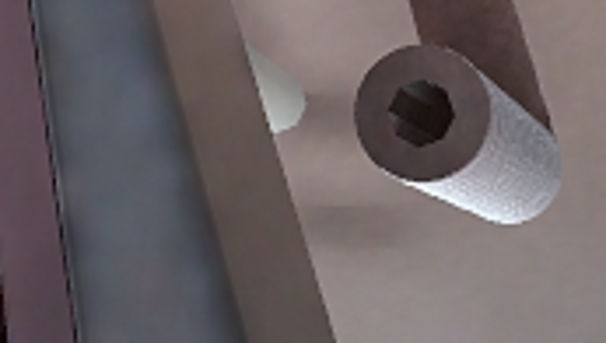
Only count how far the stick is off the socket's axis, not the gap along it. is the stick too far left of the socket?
yes

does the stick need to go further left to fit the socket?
no
